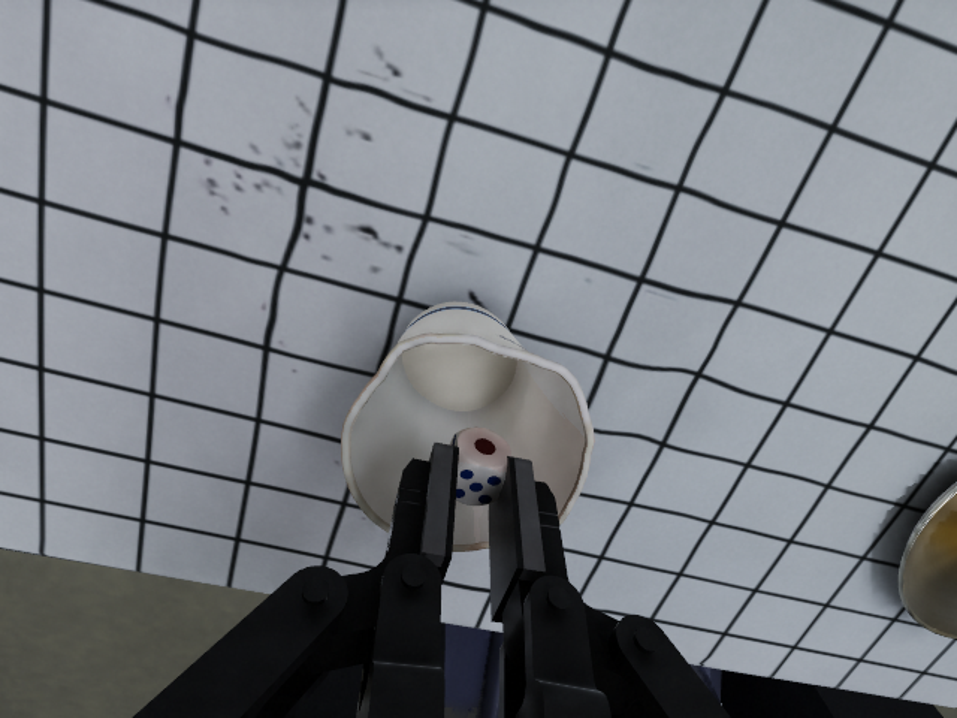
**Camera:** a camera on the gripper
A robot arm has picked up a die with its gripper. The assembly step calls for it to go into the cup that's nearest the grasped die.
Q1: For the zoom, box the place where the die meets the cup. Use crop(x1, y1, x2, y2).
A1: crop(220, 210, 720, 710)
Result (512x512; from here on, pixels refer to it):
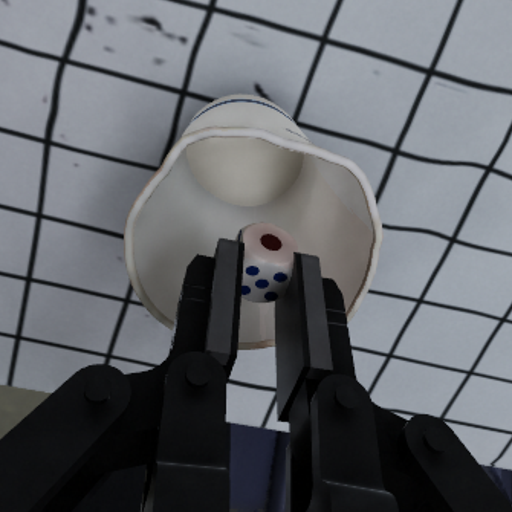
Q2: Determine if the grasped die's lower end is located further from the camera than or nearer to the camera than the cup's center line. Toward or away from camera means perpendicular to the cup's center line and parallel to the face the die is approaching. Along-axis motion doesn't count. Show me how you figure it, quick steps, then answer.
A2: Leading end at [262, 242], cup at [258, 249]
Gap along the axis ≈ 2.5 mm
Pushed straight in, it lands at [262, 237]
Its miss has a component of 11.5 px nearer to the camera
Scale that way ≈ 2.86 px/mm
Offset = 11.5 / 2.86 = 4.0 mm
=> nearer
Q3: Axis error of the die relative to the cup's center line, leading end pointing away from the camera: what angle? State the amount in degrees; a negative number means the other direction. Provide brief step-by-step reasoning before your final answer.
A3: If it were straight, the die would be seen about 33° from end-on
It's seen about 43° from end-on
Its rear end leans 43 - 33 = 10° further from the camera, so its leading end points nearer to the camera
=> -10
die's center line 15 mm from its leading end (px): [262, 281]
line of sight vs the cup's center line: 34 degrees
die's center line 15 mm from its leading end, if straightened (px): [264, 273]
